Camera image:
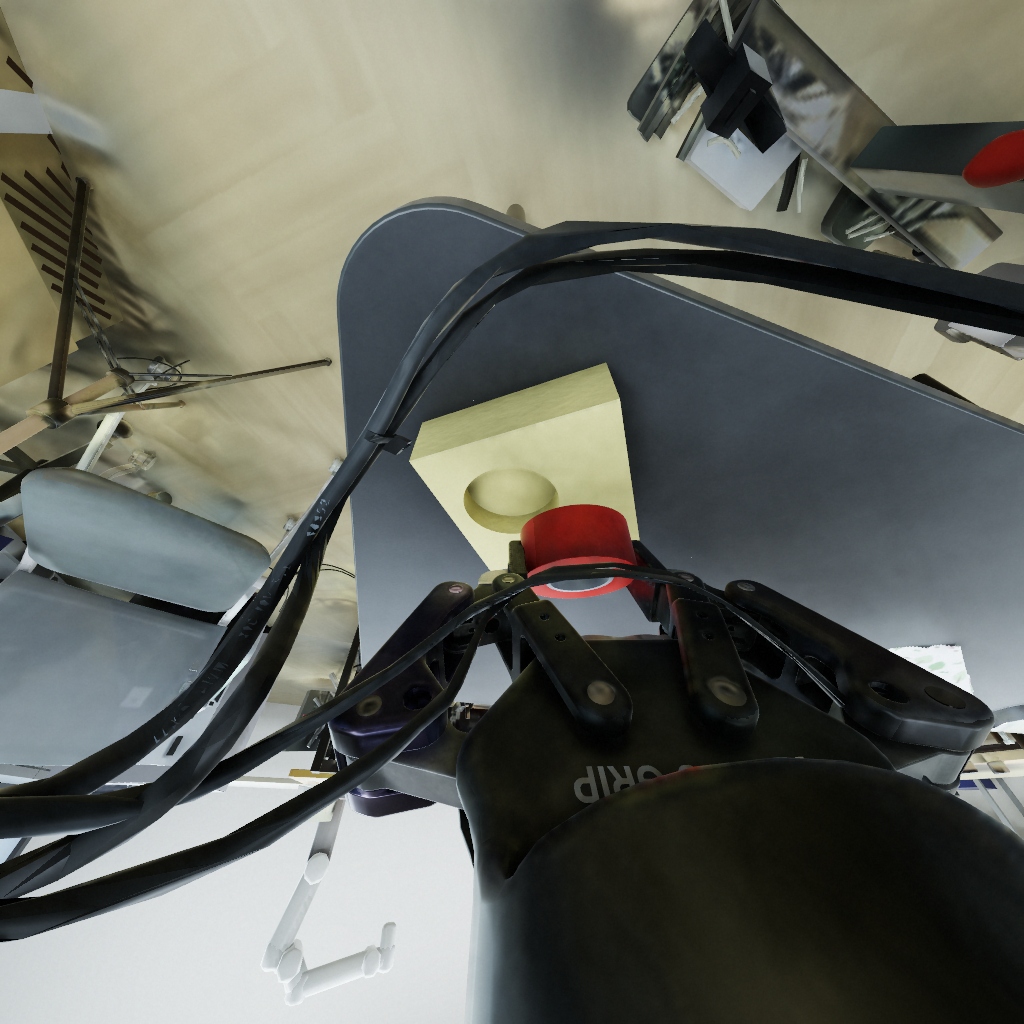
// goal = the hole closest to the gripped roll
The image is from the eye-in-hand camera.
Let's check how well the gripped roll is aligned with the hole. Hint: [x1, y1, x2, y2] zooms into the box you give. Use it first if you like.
[360, 340, 780, 760]
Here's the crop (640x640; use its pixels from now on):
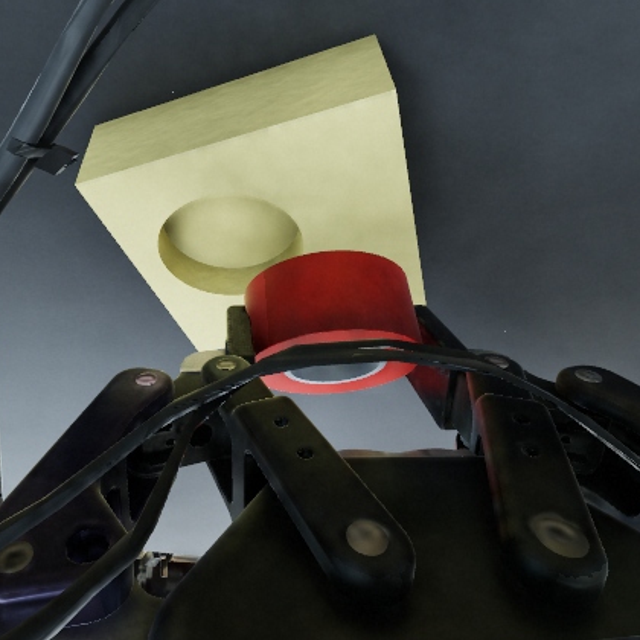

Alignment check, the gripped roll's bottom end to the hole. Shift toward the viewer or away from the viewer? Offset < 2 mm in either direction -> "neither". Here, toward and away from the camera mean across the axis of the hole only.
Away

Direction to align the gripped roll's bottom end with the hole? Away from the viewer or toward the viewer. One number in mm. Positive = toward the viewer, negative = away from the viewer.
-3.4

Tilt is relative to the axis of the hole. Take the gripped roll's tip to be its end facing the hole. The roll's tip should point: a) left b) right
b

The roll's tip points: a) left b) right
a

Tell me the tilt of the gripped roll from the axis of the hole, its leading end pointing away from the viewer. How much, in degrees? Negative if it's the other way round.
-10

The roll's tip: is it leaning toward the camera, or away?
toward

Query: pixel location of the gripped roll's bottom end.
(324, 294)

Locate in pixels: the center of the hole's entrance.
(230, 249)

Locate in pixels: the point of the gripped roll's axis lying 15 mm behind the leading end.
(330, 337)

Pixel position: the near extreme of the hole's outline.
(222, 194)

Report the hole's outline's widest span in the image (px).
146

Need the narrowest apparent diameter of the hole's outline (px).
101

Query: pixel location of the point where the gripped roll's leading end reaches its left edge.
(244, 299)

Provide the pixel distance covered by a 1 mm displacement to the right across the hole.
2.7

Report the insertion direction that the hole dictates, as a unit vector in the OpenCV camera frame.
[0.02, -0.74, 0.67]

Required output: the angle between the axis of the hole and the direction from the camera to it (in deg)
46

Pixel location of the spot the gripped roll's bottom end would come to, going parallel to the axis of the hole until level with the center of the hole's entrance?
(316, 238)

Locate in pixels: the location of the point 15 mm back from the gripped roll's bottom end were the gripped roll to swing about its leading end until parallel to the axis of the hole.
(329, 332)
